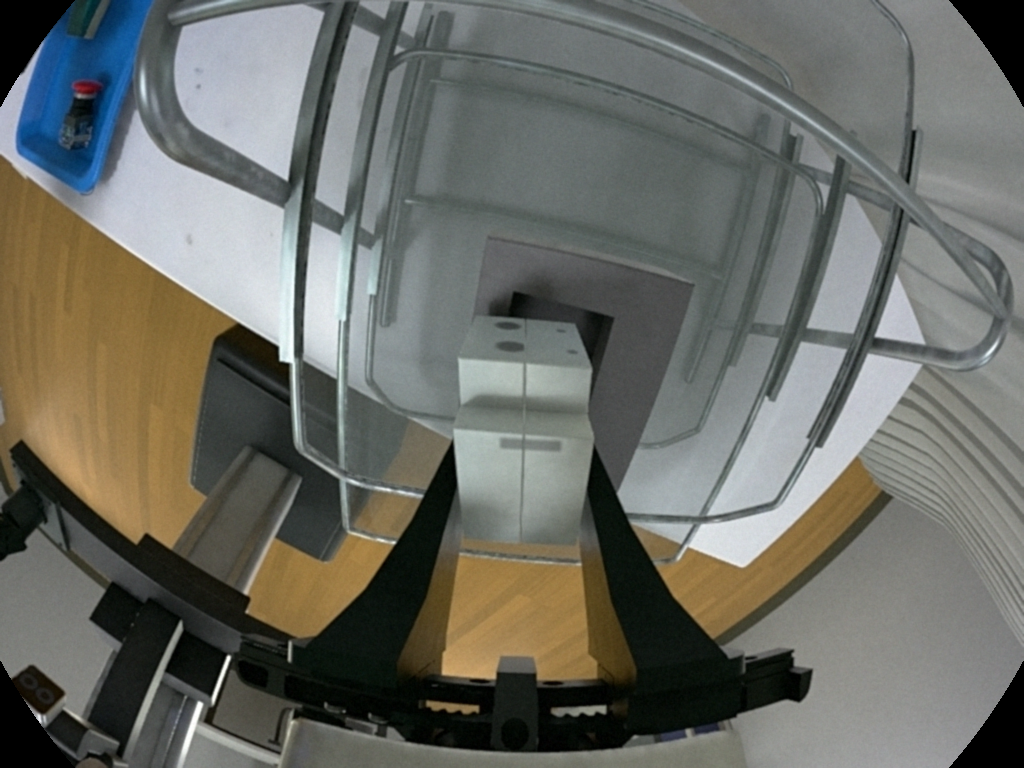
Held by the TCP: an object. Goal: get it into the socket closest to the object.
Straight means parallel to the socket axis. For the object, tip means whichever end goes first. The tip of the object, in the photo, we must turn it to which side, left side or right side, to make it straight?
left
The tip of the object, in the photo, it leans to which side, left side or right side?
right
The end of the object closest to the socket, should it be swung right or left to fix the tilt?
It should be swung left.
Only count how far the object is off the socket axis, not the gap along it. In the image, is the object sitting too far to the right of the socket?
No
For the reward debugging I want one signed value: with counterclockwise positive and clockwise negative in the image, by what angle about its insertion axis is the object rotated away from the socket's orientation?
11°
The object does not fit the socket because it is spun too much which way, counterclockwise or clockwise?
counterclockwise
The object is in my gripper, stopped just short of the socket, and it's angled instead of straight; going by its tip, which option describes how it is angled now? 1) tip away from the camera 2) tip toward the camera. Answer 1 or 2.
2
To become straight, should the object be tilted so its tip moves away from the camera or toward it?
It should be tilted so its tip moves away from the camera.
